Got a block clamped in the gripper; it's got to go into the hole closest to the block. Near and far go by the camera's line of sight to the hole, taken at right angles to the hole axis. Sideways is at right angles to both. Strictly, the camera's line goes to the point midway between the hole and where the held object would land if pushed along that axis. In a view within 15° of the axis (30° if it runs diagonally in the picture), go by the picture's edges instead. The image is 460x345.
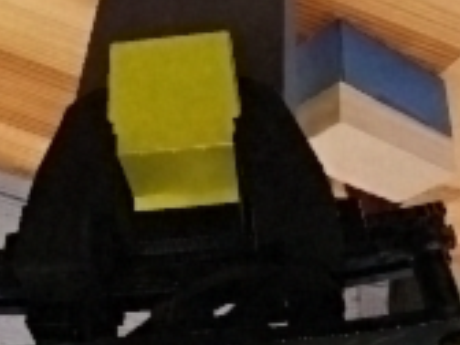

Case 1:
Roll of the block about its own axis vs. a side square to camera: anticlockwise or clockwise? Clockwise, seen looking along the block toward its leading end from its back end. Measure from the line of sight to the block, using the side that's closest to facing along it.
Clockwise

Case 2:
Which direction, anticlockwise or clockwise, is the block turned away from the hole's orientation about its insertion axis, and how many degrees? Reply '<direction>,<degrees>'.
anticlockwise,8

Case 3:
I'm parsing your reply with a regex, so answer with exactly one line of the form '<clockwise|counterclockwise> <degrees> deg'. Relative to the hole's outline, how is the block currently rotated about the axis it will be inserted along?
counterclockwise 8 deg

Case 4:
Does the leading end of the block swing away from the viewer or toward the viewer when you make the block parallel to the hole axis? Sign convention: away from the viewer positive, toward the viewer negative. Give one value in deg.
-5

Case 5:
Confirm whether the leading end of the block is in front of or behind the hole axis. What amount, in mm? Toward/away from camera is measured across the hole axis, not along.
4.9 mm in front

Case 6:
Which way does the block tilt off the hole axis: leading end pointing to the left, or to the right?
Left

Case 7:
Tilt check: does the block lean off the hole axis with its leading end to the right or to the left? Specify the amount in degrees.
7° left

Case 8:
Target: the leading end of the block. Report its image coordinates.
(186, 153)

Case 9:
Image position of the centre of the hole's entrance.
(158, 164)

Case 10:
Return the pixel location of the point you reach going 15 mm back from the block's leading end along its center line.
(180, 122)

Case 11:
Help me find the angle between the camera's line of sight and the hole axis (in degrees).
33

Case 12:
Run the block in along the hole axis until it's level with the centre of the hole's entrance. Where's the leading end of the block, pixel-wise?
(192, 164)

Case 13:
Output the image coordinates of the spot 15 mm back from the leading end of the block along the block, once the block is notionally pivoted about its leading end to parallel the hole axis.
(170, 122)

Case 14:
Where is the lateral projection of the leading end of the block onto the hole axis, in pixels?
(151, 153)

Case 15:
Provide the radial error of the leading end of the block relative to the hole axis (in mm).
9.1
